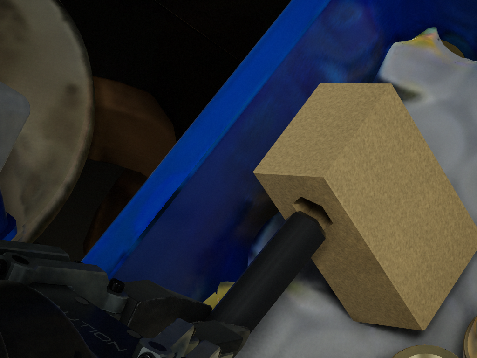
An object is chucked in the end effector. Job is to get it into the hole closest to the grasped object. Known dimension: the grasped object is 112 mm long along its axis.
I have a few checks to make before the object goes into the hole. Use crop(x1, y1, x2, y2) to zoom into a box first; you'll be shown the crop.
crop(200, 160, 390, 350)
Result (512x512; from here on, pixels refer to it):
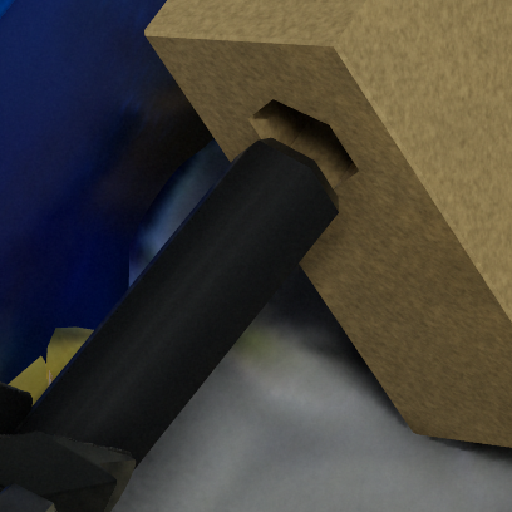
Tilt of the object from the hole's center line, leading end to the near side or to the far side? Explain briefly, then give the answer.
If it were straight, the object would be seen about 62° from end-on
It's seen about 64° from end-on
Its back end leans 64 - 62 = 2° to the far side, so its leading end points to the near side
Answer: Near side
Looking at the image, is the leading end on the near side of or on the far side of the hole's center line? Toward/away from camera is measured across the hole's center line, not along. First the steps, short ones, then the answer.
Leading end at [295, 173], hole at [303, 144]
Gap along the axis ≈ 4.0 mm
Pushed straight in, it lands at [310, 153]
Its miss has a component of 2.4 px to the far side
Scale that way ≈ 3.51 px/mm
Offset = 2.4 / 3.51 = 0.7 mm
Answer: Far side
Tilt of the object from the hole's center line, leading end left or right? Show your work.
Leading end at [295, 173]
30 mm back along its center line: [168, 331]
If it were straight, that would be at [179, 335]
The difference has a component of 10.9 px left
At about 7.53 px/mm, that's 10.9 / 7.53 = 1.4 mm
Its back end leans asin(1.4 / 30) = 3° that way, so its leading end points right
Answer: Right
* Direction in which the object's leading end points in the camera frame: [0.58, -0.69, 0.43]
